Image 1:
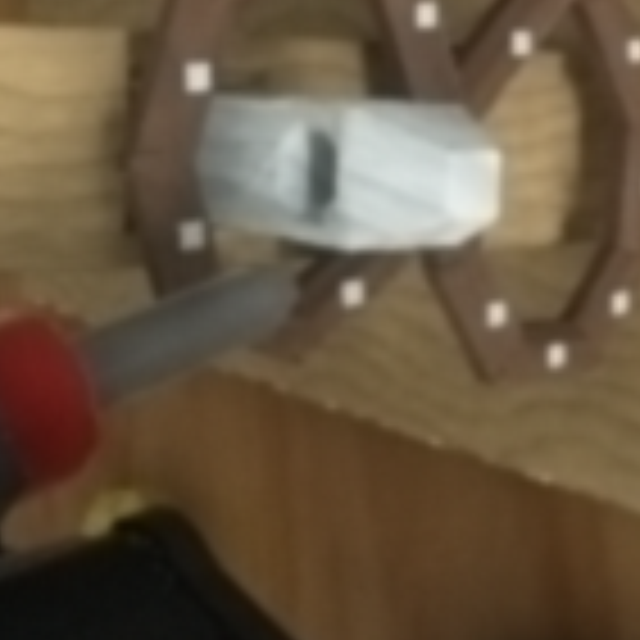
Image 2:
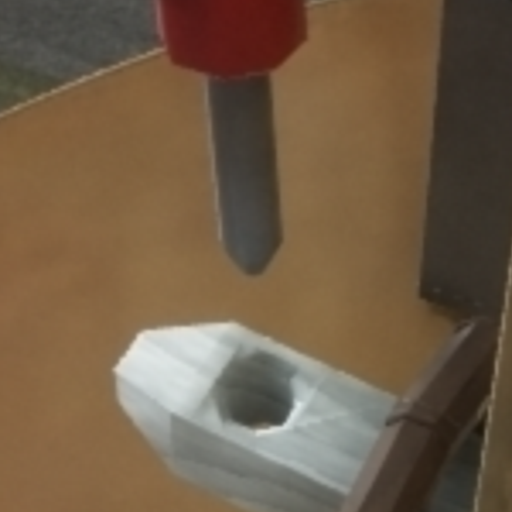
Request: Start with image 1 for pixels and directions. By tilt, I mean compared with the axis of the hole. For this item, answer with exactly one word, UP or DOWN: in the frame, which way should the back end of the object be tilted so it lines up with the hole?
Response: UP

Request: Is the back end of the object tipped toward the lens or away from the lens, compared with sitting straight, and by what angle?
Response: Toward the lens, 9°

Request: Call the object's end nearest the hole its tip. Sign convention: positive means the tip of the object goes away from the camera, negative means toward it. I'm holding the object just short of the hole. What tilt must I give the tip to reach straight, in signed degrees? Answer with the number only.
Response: -9

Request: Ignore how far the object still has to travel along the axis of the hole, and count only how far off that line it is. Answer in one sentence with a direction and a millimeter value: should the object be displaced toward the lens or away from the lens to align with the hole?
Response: It should be displaced 5 mm away from the lens.

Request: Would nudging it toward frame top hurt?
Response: No

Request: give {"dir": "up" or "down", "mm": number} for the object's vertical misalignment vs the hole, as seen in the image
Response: {"dir": "down", "mm": 10}
